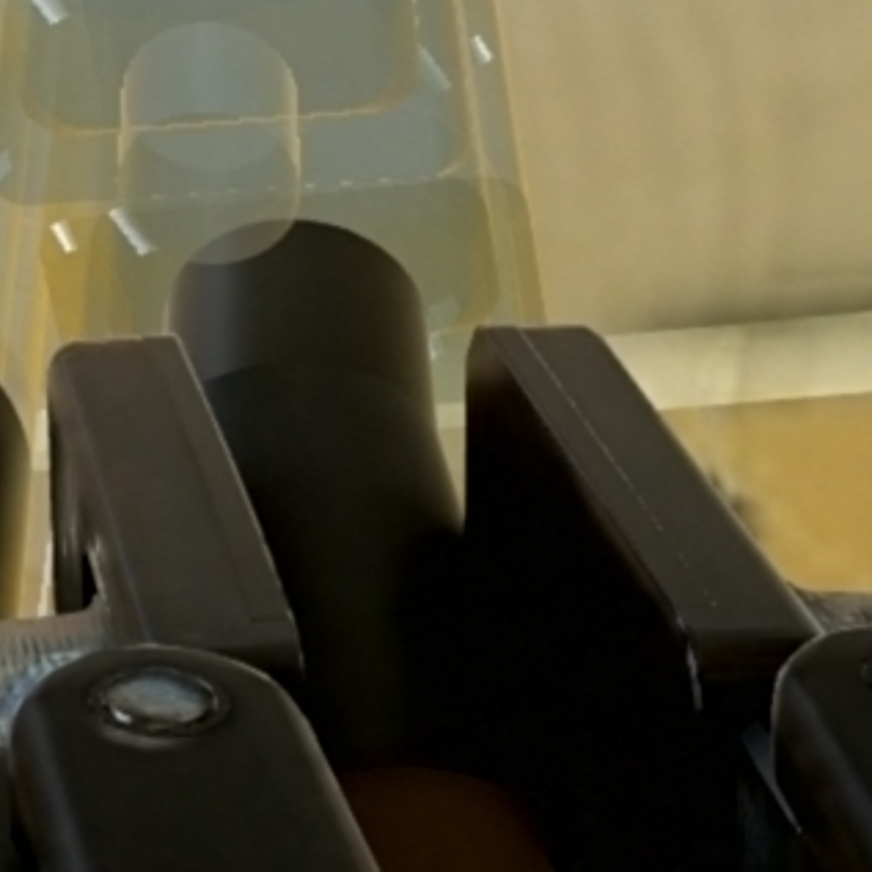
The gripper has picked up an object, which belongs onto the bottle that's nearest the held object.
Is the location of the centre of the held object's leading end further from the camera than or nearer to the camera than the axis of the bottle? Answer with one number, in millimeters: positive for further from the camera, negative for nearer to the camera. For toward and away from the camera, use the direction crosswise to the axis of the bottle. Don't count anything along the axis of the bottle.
-2.5
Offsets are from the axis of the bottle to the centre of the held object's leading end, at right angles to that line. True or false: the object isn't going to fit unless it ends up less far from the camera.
False
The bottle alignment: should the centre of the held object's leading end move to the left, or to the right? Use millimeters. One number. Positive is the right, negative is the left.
-4.3
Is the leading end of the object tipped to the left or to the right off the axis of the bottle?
left
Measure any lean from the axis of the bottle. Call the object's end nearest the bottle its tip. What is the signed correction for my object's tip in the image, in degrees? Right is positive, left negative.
10°
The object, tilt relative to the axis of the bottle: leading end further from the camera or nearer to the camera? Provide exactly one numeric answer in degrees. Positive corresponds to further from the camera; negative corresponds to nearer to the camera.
-7
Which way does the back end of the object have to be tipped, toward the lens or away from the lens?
Toward the lens
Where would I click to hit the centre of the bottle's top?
(208, 188)
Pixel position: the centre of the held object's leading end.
(279, 485)
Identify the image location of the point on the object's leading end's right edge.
(445, 472)
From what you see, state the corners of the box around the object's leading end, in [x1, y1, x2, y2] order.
[114, 361, 444, 602]
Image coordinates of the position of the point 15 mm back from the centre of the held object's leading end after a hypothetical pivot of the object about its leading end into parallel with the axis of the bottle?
(283, 671)
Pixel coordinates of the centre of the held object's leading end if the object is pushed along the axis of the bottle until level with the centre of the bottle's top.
(272, 159)
